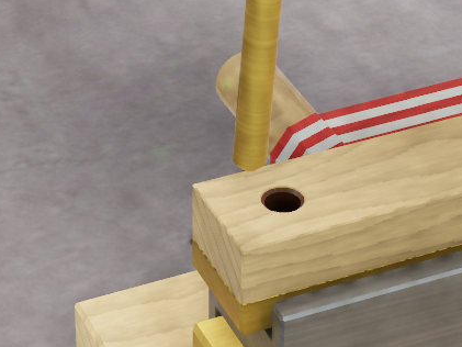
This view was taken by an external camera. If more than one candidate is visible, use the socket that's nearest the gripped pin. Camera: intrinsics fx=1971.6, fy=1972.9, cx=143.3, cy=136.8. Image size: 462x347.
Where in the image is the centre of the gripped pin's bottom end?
(248,166)

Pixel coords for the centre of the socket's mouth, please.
(282,199)

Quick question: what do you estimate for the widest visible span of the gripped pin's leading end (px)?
34

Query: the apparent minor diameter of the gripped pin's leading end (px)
18

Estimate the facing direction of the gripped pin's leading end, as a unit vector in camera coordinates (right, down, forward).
[-0.05, 0.86, 0.51]

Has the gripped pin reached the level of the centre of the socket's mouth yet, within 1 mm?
no

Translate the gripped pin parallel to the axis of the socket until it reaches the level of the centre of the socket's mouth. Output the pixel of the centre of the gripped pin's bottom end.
(248,217)

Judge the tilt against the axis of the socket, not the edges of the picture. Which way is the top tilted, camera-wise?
Away from the camera.

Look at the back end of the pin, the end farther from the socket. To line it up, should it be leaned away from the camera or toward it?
Toward it

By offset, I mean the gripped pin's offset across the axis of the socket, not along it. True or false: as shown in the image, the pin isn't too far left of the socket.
False

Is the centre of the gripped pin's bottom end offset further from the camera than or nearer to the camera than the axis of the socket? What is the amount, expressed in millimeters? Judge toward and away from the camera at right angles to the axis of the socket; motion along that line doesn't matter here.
5.6 mm nearer

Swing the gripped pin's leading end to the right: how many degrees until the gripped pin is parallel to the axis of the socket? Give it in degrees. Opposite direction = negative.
4

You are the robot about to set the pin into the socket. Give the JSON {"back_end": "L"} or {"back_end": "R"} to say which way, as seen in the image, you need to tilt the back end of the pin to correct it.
{"back_end": "L"}

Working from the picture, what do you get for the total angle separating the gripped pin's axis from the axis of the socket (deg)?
5
